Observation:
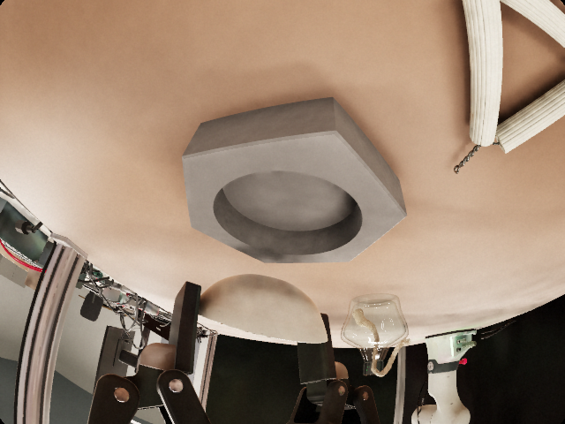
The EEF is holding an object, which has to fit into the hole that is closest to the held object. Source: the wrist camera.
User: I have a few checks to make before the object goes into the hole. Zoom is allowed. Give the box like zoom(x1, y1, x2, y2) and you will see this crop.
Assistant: zoom(160, 60, 440, 340)
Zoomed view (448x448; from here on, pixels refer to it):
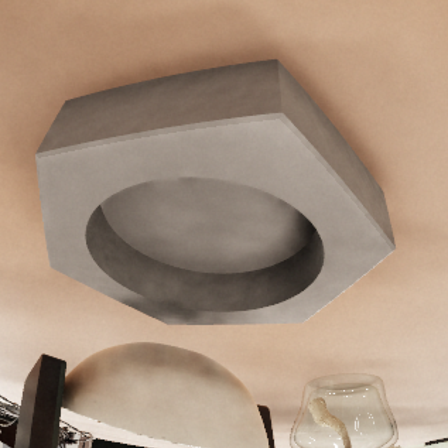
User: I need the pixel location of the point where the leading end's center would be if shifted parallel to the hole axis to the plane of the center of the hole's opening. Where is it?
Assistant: [182, 303]
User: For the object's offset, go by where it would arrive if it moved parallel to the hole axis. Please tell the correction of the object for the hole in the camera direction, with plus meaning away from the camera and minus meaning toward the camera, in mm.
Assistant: -28 mm
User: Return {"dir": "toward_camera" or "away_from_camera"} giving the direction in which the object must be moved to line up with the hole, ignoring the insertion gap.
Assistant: {"dir": "toward_camera"}
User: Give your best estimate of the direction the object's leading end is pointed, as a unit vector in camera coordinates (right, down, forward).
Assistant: [0.21, -0.90, 0.39]
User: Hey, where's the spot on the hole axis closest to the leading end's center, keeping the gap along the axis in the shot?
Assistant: [195, 317]
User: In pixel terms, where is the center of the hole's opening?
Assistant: [202, 261]
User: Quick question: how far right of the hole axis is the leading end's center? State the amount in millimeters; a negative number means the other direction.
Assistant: -4
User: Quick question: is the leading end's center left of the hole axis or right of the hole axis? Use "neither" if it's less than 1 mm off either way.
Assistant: Left
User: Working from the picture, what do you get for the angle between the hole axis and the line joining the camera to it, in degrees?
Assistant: 59
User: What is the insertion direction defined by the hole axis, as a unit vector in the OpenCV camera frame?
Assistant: [0.11, -0.82, 0.56]
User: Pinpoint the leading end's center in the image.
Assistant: [175, 349]
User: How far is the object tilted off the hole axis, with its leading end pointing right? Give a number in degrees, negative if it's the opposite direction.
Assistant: 5
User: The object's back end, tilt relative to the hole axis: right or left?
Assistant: Left
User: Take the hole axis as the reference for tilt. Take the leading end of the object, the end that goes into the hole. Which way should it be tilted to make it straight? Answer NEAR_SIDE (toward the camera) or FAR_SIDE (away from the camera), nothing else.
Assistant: FAR_SIDE
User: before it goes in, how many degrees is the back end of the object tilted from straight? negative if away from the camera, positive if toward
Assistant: -11°
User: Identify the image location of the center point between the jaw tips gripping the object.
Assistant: [153, 381]
